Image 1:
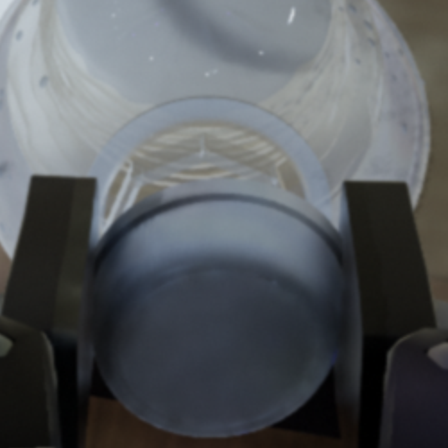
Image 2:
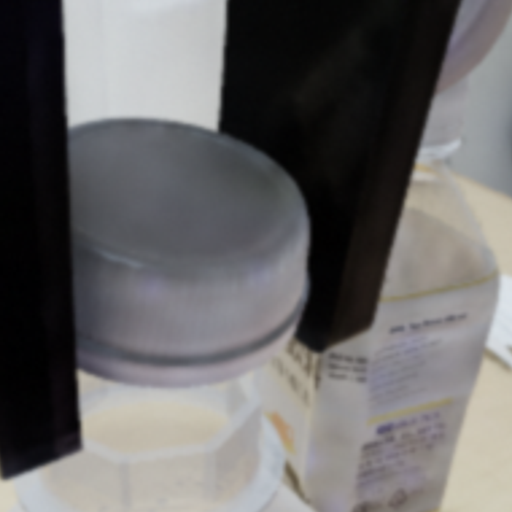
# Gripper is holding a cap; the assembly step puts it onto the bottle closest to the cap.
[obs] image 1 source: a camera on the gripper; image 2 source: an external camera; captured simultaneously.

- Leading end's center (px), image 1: (219, 283)
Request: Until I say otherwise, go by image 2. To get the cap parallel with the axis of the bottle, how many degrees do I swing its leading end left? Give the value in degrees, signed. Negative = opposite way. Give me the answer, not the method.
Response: -7
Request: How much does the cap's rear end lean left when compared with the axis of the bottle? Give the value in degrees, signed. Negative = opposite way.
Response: -7
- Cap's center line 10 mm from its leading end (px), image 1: (219, 338)
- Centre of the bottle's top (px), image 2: (150, 388)
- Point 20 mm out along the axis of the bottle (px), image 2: (140, 208)
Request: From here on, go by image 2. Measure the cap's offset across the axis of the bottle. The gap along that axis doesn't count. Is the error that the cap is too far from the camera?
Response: Yes
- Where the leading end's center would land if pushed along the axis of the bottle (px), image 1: (216, 249)
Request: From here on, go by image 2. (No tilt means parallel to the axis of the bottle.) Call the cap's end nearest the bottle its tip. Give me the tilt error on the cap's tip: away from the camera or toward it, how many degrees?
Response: Away from the camera, 14°
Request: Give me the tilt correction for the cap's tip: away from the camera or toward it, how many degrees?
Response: Toward the camera, 14°
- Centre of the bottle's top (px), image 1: (203, 248)
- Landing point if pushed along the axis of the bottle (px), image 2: (162, 384)
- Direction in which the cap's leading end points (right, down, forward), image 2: [-0.21, 0.64, 0.74]
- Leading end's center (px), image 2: (158, 286)
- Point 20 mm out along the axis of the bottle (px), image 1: (206, 308)
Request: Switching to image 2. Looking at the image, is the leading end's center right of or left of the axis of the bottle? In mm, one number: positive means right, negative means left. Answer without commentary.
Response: 1
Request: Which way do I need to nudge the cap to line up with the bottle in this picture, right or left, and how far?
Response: Left, 1 mm
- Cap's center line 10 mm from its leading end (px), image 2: (169, 199)
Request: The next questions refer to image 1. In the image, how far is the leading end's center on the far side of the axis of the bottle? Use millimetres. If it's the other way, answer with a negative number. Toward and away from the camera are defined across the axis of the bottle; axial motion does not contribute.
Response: 0
